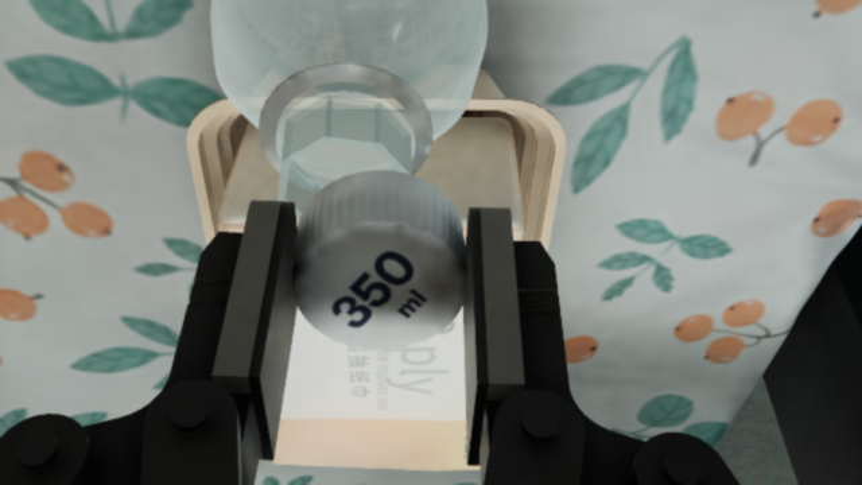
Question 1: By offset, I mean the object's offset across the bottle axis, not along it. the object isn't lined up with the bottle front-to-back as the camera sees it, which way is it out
back, away from the camera
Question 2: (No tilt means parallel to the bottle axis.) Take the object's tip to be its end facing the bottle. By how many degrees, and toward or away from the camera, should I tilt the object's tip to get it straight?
7 degrees, toward the camera.
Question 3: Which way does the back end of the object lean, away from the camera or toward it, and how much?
Toward the camera, 7 degrees.
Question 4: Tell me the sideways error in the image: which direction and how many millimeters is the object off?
Right, 7 mm
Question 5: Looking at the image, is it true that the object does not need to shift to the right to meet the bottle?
Yes
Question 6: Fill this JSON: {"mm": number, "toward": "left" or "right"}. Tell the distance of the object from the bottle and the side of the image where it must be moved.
{"mm": 7, "toward": "left"}
